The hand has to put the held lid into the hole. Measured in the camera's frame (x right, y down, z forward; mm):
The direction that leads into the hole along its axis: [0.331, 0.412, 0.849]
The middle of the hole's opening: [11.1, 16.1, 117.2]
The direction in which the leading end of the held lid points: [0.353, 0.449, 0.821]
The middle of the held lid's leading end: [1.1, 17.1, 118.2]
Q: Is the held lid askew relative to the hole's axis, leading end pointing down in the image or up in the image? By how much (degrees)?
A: down, 3 degrees
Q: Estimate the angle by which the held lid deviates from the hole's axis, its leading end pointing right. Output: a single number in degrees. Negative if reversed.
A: 1
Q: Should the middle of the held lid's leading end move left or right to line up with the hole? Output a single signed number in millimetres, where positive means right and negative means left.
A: 10
